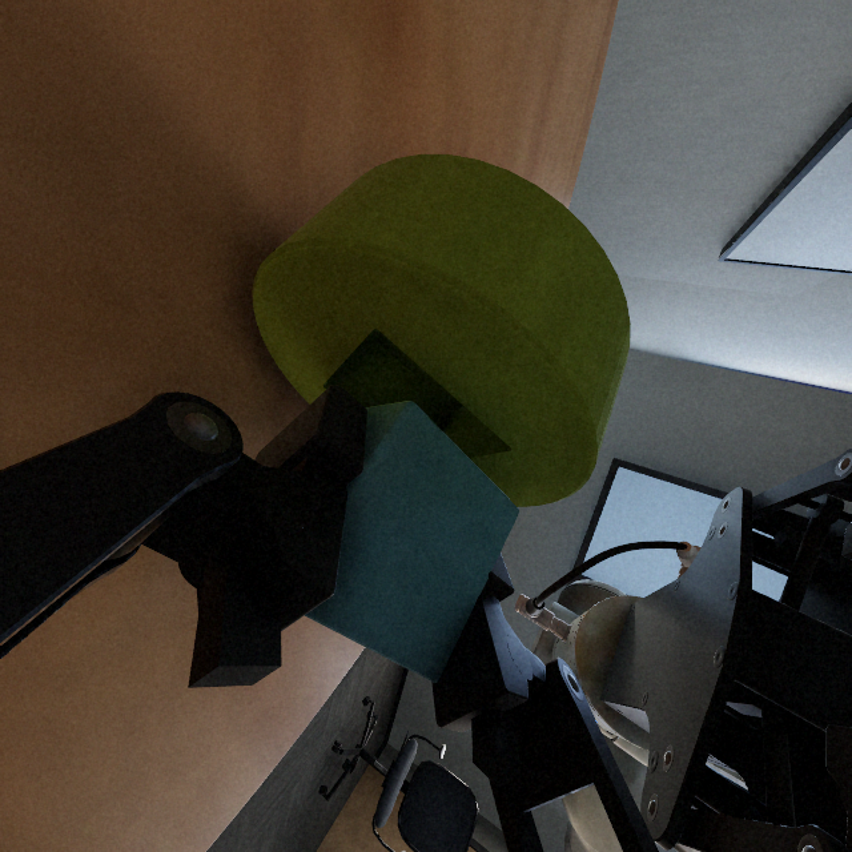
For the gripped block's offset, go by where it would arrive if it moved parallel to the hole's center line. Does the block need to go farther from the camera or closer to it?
Closer to the camera, by 2.2 mm.
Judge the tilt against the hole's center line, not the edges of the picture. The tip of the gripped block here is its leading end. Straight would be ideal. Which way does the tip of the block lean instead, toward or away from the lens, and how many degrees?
Toward the lens, 4°
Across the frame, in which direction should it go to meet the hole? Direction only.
left
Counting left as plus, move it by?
6.8 mm
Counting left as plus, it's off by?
-6.8 mm
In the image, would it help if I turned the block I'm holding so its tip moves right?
No
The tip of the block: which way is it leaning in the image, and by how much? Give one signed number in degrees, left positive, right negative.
-3°
